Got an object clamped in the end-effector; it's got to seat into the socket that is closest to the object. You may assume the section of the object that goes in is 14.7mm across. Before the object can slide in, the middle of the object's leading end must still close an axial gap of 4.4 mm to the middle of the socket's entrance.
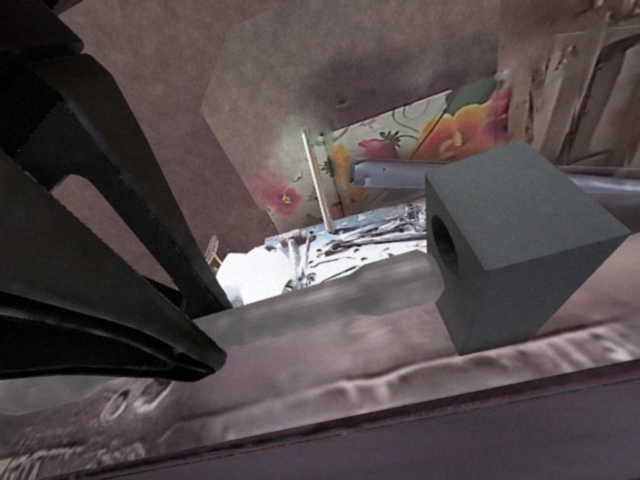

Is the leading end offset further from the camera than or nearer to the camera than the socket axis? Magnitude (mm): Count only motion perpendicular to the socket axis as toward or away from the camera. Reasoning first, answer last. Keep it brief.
Leading end at [436, 272], socket at [443, 244]
Gap along the axis ≈ 4.4 mm
Pushed straight in, it lands at [453, 267]
Its miss has a component of 0.7 px nearer to the camera
Scale that way ≈ 0.97 px/mm
Offset = 0.7 / 0.97 = 0.7 mm
=> 0.7 mm nearer
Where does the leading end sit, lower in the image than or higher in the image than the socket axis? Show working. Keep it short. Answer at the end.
Leading end at [436, 272], socket at [443, 244]
Gap along the axis ≈ 4.4 mm
Pushed straight in, it lands at [453, 267]
Its miss has a component of 24.5 px toward the bottom of the picture
Scale that way ≈ 3.74 px/mm
Offset = 24.5 / 3.74 = 6.6 mm
=> Lower
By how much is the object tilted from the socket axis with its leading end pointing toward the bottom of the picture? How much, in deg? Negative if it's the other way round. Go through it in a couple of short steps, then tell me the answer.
Leading end at [436, 272]
50 mm back along its center line: [270, 318]
If it were straight, that would be at [269, 317]
The difference has a component of 0.7 px toward the bottom of the picture
At about 3.38 px/mm, that's 0.7 / 3.38 = 0.2 mm
Its back end leans asin(0.2 / 50) = 0° that way
=> 0
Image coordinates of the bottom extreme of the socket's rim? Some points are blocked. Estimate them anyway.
[455, 276]
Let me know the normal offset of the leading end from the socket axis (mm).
6.6
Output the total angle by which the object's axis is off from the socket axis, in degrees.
0
